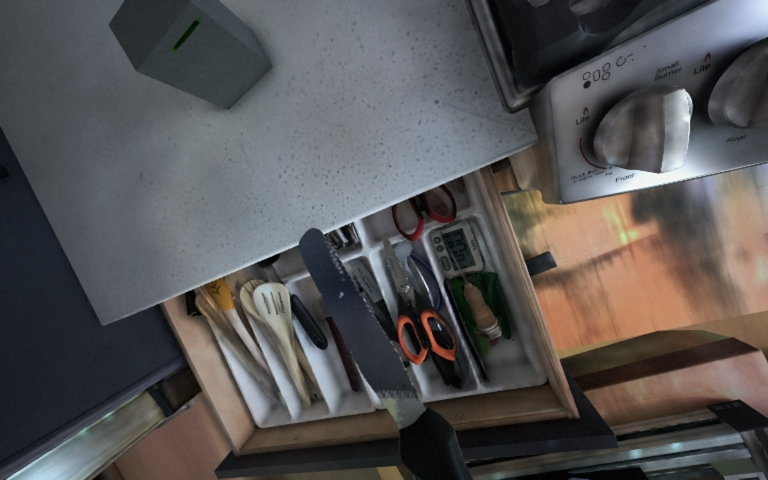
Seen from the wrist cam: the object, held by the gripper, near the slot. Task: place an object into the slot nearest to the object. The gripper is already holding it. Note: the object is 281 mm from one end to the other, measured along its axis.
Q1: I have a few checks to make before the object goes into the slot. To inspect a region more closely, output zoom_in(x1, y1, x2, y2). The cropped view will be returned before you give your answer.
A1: zoom_in(60, 0, 470, 410)
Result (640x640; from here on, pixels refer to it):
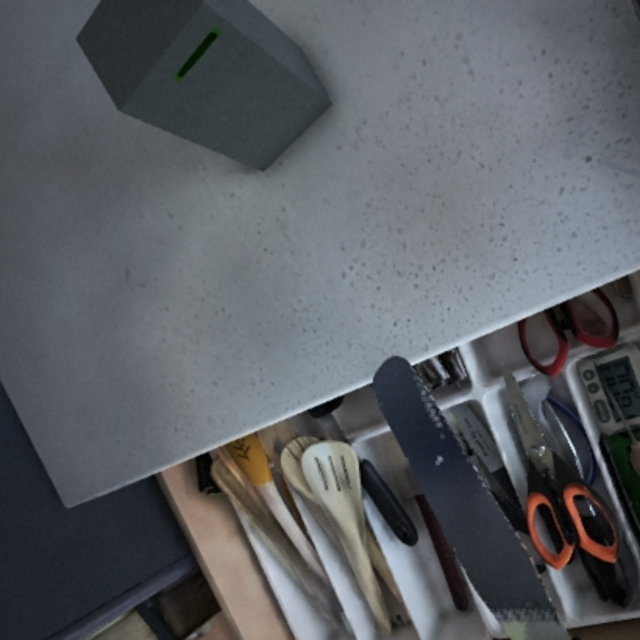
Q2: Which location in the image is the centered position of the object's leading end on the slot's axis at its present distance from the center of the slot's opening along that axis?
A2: x=377, y=365
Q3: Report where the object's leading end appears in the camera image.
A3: x=381, y=365
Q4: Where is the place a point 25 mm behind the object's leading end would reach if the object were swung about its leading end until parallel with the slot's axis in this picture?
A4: x=405, y=406
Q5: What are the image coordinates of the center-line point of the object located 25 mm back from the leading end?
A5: x=403, y=400
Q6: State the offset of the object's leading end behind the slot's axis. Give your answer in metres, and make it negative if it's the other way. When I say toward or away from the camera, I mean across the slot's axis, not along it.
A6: 0.0048
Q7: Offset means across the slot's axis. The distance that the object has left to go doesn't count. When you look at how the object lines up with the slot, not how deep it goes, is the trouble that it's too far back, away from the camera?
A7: Yes
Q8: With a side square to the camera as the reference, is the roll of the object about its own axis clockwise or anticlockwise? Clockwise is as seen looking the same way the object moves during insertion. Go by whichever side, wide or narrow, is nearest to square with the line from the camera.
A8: Anticlockwise
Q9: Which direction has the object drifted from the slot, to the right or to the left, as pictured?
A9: It has drifted to the right.
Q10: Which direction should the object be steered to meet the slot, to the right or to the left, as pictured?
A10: It should be steered to the left.
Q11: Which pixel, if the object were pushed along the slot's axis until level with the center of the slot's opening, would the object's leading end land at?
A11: x=205, y=63
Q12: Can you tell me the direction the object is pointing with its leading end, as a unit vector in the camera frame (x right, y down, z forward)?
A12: [-0.56, -0.73, 0.40]
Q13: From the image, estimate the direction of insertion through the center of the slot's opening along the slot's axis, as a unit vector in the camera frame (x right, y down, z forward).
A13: [-0.50, -0.87, -0.03]
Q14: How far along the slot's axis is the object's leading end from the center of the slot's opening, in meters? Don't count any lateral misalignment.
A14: 0.1772 m
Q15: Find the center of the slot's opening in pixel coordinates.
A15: x=196, y=55
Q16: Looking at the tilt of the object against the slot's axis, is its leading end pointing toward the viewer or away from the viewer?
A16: Away
